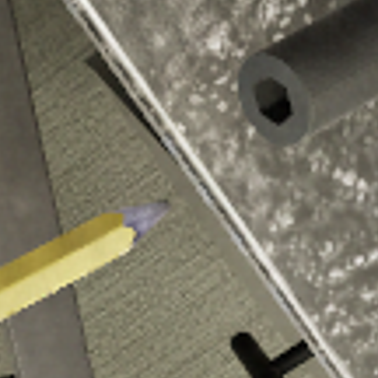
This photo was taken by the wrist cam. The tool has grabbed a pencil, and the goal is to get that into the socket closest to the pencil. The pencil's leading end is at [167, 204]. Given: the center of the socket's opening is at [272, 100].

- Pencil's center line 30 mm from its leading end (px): [19, 283]
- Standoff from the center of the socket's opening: 26 mm

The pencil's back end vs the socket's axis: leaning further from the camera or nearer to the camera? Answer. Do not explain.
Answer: Nearer

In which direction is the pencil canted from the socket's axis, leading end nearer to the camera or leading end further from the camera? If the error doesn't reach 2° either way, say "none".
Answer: Further
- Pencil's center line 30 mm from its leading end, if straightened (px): [14, 291]
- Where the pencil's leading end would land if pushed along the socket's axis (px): [291, 134]

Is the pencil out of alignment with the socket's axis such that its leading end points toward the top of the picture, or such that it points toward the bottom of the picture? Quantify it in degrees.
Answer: Down, 1°

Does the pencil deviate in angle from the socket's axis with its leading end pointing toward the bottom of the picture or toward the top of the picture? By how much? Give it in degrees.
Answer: Down, 1°
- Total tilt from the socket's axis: 6°
